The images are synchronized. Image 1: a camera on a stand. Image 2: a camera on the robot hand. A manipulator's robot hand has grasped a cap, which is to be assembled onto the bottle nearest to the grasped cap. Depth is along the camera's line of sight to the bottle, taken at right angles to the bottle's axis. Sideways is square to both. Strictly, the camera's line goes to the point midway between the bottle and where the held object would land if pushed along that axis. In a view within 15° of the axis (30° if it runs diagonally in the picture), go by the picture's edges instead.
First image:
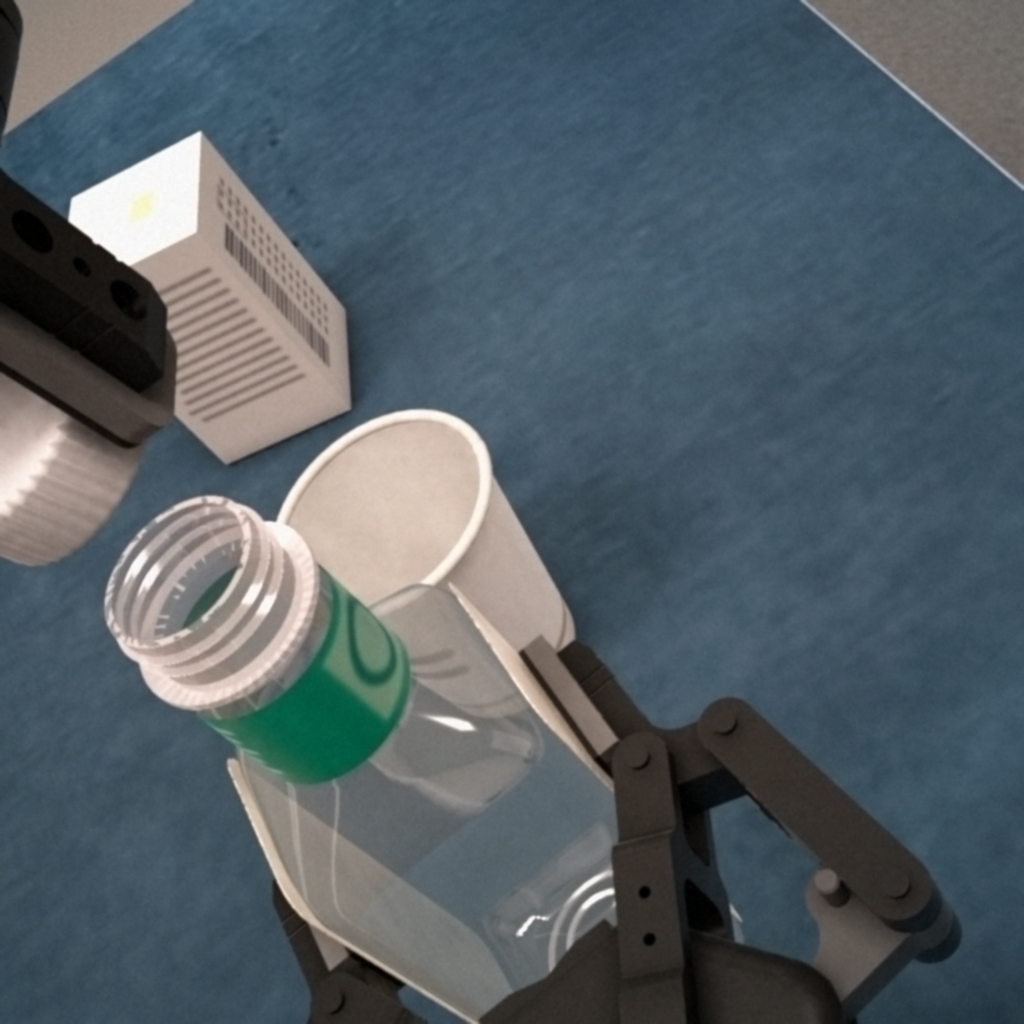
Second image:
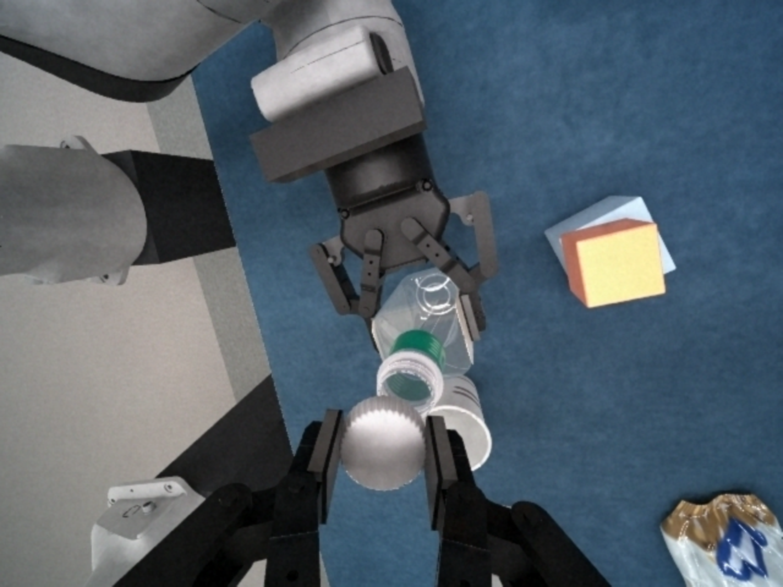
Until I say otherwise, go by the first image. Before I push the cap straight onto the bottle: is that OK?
Not yet. Tilt the cap's back end 14 degrees up in the image, pivoting on its leading end. Move the cap 3.2 mm down in the image and 2.3 mm away from the camera. Then push it straight on.
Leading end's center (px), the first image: (73, 454)
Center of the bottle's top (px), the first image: (176, 569)
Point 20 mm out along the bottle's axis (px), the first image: (100, 505)
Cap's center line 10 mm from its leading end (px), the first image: (18, 428)
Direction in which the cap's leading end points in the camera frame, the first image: [0.59, 0.35, 0.72]
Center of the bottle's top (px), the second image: (405, 396)
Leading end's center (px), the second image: (383, 433)
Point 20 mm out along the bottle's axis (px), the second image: (397, 419)
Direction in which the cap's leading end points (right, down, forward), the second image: [-0.01, -0.16, 0.99]
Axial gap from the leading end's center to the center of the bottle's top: 31.6 mm
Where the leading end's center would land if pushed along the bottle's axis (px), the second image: (397, 395)
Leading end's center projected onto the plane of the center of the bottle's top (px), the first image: (195, 560)
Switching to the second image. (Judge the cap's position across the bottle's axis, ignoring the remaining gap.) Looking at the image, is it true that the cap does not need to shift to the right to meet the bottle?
No
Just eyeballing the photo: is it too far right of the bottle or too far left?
It's too far left.
